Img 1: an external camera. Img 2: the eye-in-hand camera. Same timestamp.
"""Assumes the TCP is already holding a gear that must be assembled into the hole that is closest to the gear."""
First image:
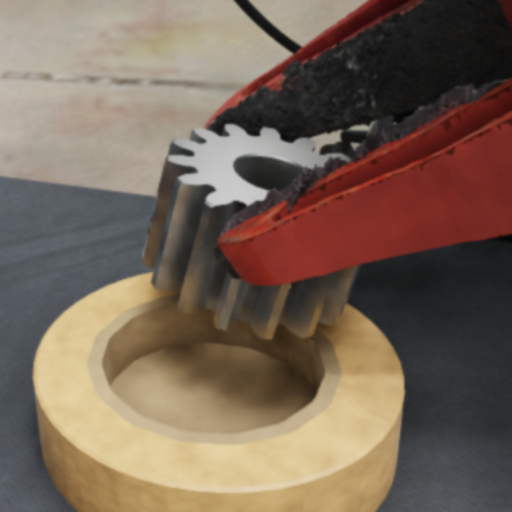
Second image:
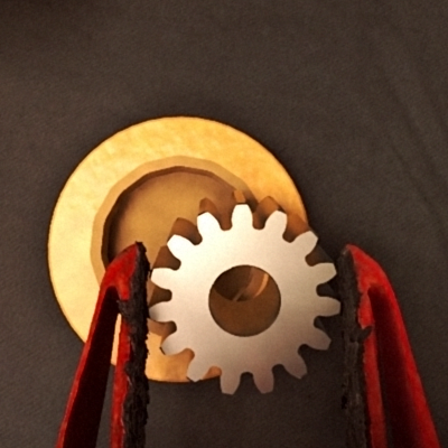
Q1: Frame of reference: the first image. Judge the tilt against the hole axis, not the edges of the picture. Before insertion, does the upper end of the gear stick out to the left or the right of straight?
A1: right
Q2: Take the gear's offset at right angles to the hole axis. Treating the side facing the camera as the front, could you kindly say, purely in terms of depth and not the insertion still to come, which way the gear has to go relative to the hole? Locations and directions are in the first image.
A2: Toward the front
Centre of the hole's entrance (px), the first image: (210, 360)
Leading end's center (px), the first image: (242, 276)
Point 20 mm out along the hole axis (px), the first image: (209, 278)
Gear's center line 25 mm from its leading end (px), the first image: (273, 174)
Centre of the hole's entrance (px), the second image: (180, 244)
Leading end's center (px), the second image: (239, 272)
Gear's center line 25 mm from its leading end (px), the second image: (244, 300)
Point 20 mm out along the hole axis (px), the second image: (178, 241)
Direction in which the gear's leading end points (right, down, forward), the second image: [-0.01, -0.04, 1.00]
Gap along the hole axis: 10.1 mm
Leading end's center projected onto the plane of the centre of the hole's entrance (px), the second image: (236, 271)
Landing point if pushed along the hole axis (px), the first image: (241, 316)
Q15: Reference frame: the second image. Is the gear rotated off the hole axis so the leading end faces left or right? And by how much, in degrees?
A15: Right, 1°
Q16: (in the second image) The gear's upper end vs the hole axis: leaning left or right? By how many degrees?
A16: Left, 1°
